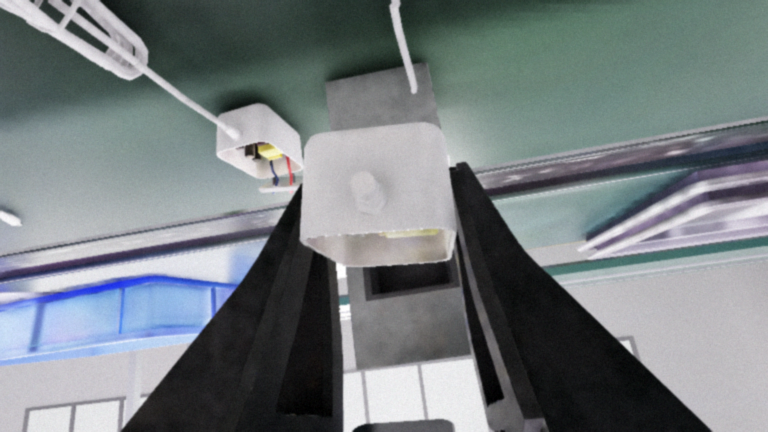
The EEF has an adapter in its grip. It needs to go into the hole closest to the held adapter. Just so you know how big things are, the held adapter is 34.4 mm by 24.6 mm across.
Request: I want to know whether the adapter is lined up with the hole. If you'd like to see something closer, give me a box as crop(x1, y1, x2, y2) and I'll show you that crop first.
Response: crop(270, 110, 500, 340)
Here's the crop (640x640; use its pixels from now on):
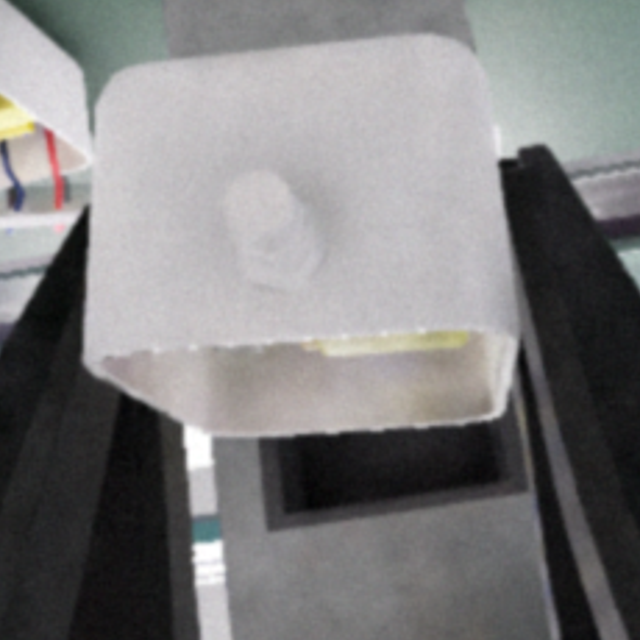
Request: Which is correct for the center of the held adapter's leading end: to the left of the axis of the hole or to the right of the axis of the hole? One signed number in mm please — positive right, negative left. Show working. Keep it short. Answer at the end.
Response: Leading end at (348, 330), hole at (383, 415)
Gap along the axis ≈ 47.8 mm
Pushed straight in, it lands at (378, 402)
Its miss has a component of 5.3 px left
Scale that way ≈ 6.14 px/mm
Offset = 5.3 / 6.14 = 0.9 mm
So: -0.9
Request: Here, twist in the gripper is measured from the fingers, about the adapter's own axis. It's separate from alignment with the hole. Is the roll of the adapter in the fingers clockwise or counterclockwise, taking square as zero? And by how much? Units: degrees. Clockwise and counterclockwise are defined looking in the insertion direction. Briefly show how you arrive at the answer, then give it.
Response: Across its leading end, its midline runs from (231, 339) to (468, 321)
Square in the fingers, that would run from (231, 344) to (468, 316)
So it's rolled about 3° clockwise
So: Clockwise, 3°
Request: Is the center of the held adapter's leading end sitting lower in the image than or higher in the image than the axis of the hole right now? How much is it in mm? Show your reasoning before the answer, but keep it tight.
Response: Leading end at (348, 330), hole at (383, 415)
Gap along the axis ≈ 47.8 mm
Pushed straight in, it lands at (378, 402)
Its miss has a component of 13.5 px toward the top of the picture
Scale that way ≈ 6.09 px/mm
Offset = 13.5 / 6.09 = 2.2 mm
So: Higher, 2.2 mm
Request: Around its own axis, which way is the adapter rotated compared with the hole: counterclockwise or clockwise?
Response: Clockwise
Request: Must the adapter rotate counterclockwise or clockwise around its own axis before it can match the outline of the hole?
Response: Counterclockwise
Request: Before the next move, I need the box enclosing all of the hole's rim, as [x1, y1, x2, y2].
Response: [263, 318, 510, 515]
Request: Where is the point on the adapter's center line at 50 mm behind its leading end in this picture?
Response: (275, 176)
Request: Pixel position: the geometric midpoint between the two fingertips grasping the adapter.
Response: (317, 210)
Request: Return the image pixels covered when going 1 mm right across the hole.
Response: 6.2
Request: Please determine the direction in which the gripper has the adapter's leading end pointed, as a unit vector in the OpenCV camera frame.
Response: [0.14, 0.26, 0.96]
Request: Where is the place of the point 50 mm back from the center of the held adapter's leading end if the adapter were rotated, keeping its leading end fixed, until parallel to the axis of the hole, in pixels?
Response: (280, 166)
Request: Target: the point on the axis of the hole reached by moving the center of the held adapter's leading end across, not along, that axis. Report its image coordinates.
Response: (355, 348)
